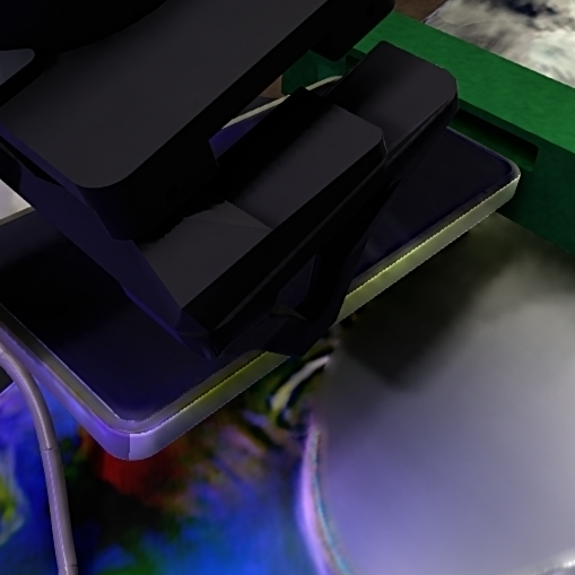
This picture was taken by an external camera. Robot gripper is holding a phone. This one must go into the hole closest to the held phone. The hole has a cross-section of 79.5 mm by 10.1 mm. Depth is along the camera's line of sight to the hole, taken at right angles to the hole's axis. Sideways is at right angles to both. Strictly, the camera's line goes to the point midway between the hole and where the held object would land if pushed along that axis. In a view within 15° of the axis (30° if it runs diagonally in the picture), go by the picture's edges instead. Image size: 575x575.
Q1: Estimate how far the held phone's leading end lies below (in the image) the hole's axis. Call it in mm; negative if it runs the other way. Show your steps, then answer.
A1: Leading end at [427, 127], hole at [433, 109]
Gap along the axis ≈ 1.9 mm
Pushed straight in, it lands at [431, 124]
Its miss has a component of 12.5 px down in the image
Scale that way ≈ 2.91 px/mm
Offset = 12.5 / 2.91 = 4.3 mm
Final answer: 4.3

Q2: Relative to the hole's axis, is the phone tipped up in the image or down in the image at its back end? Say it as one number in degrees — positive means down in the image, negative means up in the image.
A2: -2

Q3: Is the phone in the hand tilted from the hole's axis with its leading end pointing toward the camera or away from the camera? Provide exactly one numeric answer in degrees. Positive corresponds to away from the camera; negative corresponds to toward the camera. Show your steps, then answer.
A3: If it were straight, the phone would be seen about 44° from end-on
It's seen about 40° from end-on
Its back end leans 44 - 40 = 4° toward the camera, so its leading end points away from the camera
Final answer: 4

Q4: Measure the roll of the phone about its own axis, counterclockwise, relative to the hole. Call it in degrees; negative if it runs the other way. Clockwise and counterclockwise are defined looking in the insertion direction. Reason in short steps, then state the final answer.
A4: Across its leading end, its midline runs from [350, 85] to [516, 174]
Matched to the hole, that would run from [350, 87] to [516, 171]
So it's rolled about 1° clockwise
Final answer: -1

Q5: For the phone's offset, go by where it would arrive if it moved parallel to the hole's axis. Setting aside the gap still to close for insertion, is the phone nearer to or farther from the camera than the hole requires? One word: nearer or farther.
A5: farther

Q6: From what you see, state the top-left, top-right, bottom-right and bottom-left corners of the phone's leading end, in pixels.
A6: [352, 74], [520, 162], [512, 185], [348, 96]

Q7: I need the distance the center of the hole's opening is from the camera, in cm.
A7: 29.6 cm

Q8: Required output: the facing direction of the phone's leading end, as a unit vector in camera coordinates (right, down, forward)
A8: [0.71, -0.35, 0.61]

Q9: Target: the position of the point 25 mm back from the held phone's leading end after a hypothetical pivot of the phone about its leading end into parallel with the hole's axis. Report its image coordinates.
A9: [382, 154]

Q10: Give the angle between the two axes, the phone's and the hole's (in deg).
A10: 4
